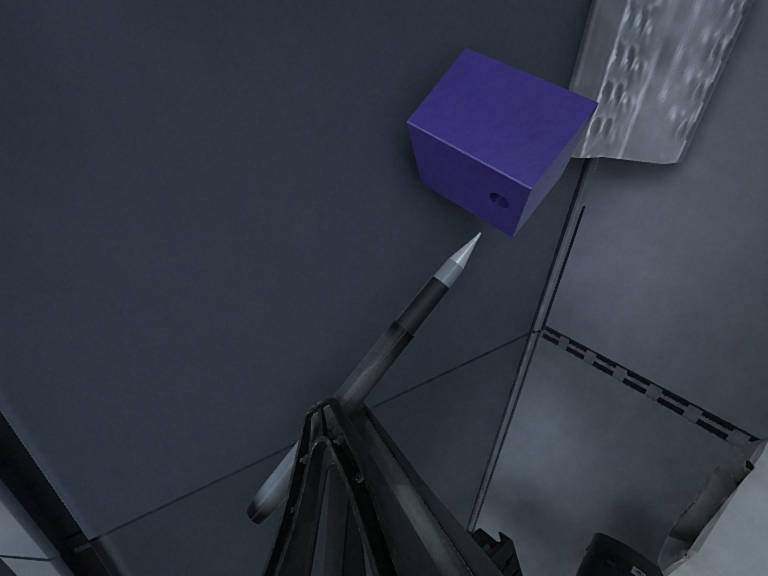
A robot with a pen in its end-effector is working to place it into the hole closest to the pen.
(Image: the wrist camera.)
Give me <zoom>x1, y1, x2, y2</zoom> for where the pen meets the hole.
<zoom>420, 190, 580, 350</zoom>
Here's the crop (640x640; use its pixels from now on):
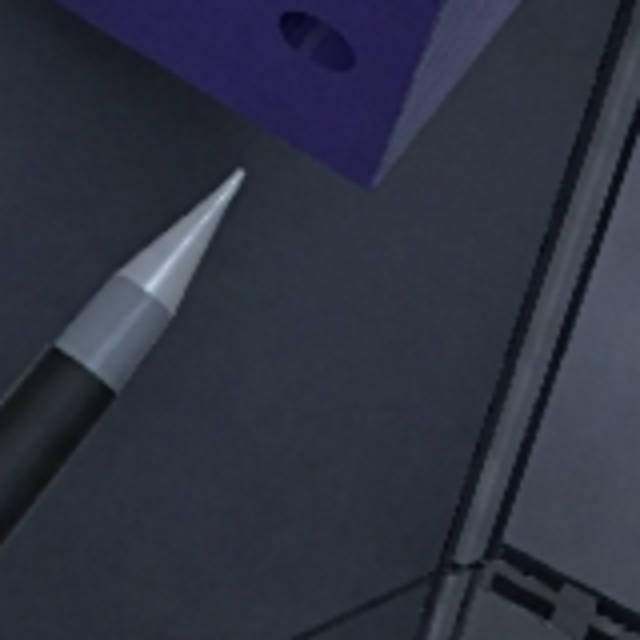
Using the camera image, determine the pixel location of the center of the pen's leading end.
[242, 171]
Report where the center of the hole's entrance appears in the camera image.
[316, 42]
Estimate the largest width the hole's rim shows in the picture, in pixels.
91
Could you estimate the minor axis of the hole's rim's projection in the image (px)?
41
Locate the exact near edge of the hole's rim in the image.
[329, 25]
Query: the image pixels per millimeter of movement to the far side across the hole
4.6
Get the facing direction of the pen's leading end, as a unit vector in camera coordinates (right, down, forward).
[0.62, -0.78, -0.01]
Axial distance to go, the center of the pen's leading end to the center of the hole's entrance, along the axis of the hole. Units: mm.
17 mm
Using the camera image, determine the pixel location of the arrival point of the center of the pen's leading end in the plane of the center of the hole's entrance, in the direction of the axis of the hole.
[353, 30]
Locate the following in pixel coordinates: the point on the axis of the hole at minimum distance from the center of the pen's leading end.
[211, 176]
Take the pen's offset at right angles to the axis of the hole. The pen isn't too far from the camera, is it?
No, it isn't.
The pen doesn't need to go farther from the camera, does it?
Yes, it does.
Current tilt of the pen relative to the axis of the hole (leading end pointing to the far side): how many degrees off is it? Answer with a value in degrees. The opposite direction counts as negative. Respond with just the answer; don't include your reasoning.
-2
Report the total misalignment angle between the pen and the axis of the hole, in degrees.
2
